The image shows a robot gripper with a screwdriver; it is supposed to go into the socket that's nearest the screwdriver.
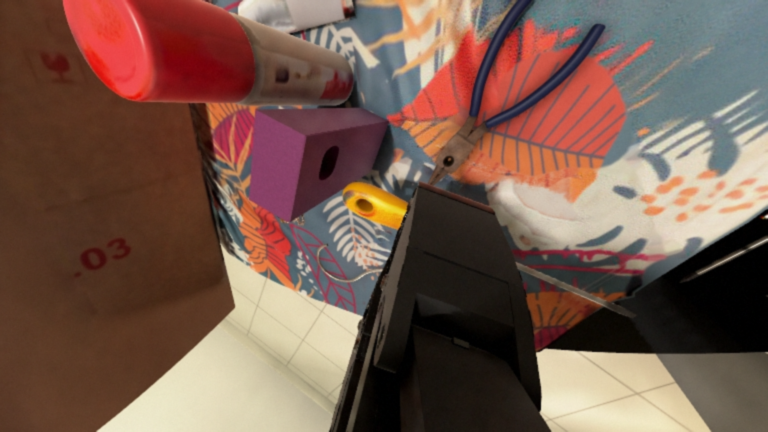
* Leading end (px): (343, 190)
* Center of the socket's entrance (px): (329, 163)
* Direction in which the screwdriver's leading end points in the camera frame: [-0.91, -0.40, 0.12]
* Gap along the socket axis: 11 mm
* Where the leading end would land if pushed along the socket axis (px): (327, 181)
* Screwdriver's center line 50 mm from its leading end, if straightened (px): (419, 231)

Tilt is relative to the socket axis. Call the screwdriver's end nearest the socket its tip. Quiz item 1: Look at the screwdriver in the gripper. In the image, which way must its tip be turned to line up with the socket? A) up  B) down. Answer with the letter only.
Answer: A

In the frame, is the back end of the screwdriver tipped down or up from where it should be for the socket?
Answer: up

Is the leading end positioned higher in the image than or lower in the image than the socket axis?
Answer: Lower

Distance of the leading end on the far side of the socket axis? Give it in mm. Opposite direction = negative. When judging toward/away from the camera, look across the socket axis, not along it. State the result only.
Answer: 9
